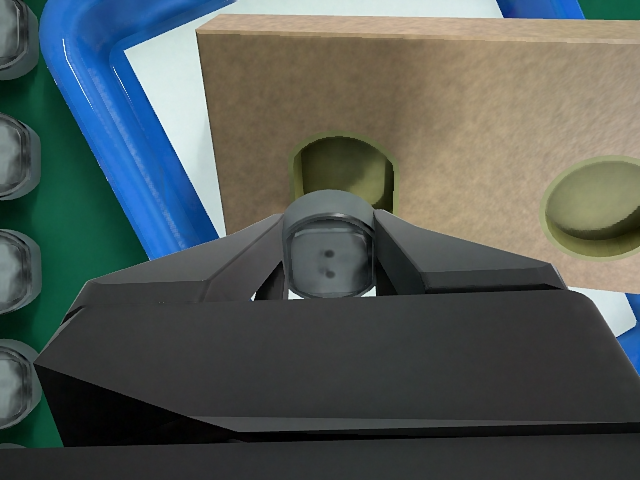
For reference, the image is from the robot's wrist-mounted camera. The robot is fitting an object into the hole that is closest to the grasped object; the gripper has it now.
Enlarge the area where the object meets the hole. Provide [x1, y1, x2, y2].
[230, 100, 430, 300]
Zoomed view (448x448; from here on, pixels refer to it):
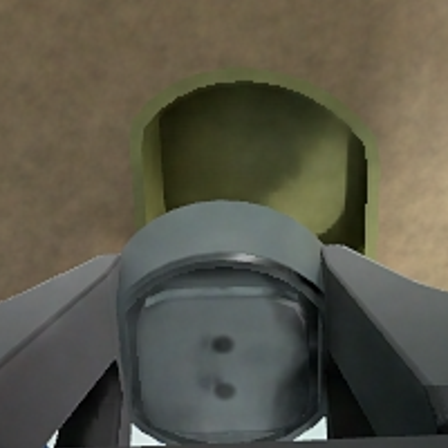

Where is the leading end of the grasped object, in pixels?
(224, 298)

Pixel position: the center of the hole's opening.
(253, 200)

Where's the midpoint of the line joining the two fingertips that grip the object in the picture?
(224, 301)

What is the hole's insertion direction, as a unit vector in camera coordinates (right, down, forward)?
[0.24, -0.54, 0.81]

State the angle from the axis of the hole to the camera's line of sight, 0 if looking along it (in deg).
31

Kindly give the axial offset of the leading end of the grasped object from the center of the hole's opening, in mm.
15.3

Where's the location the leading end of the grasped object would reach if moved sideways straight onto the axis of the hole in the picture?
(225, 262)

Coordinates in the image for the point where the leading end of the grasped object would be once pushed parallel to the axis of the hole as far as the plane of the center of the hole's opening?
(251, 235)

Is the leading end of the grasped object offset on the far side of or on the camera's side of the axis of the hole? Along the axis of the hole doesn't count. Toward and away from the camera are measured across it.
Far side

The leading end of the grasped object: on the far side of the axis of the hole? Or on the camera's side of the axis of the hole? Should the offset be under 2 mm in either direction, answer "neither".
Far side

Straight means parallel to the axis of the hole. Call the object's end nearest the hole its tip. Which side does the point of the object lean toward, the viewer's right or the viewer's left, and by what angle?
The viewer's left, 12°

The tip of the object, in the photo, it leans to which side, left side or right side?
left

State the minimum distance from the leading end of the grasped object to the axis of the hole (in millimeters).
5.0
